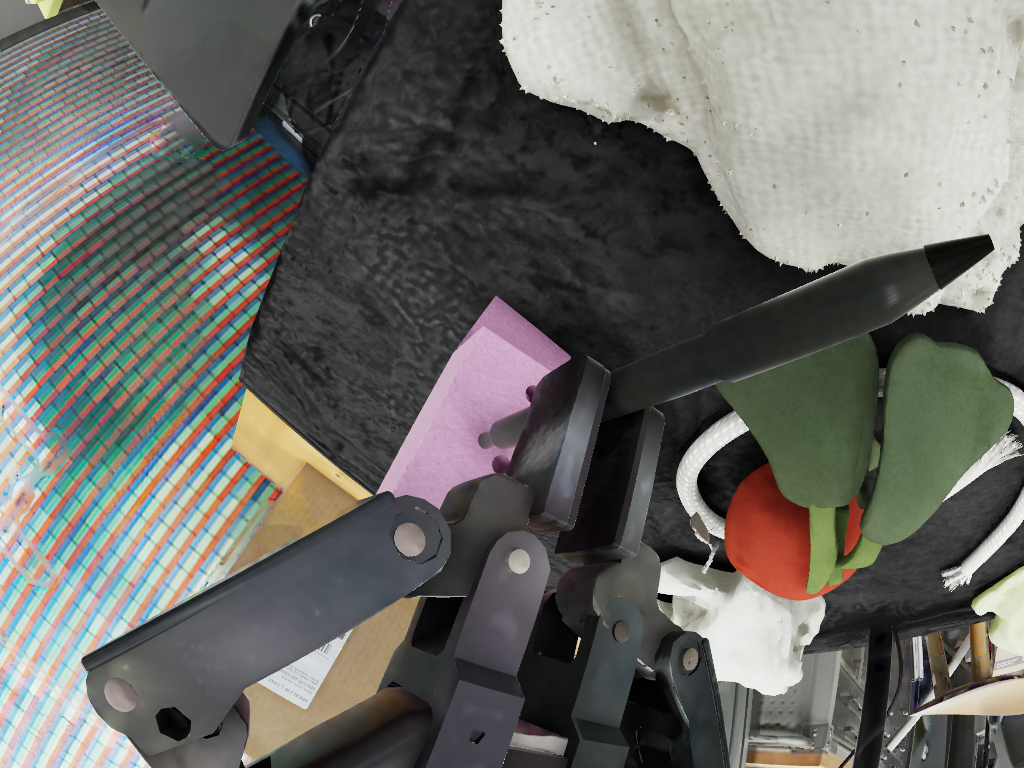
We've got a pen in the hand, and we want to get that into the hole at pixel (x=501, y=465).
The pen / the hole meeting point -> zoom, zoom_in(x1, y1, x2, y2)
zoom_in(420, 370, 550, 500)
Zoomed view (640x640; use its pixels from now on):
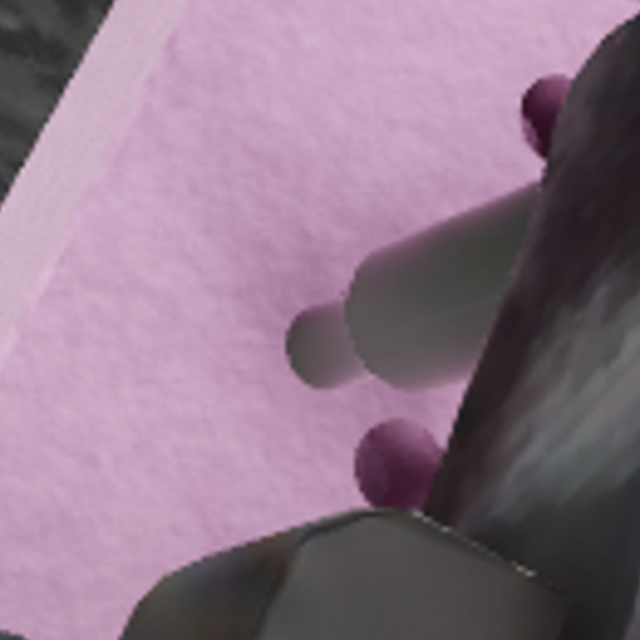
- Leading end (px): x=325, y=347
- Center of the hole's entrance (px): x=400, y=468
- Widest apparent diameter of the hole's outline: 101 px
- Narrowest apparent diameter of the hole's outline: 92 px
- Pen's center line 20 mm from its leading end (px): x=470, y=297
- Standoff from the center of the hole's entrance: 2.7 mm
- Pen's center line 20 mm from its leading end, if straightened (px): x=451, y=305
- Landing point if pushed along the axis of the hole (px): x=310, y=352
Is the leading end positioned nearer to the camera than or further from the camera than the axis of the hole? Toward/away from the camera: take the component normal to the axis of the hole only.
Nearer
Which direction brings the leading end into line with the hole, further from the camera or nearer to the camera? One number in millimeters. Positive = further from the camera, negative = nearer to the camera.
4.3
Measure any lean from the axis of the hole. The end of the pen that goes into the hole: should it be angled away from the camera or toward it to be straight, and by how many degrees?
Away from the camera, 4.1°
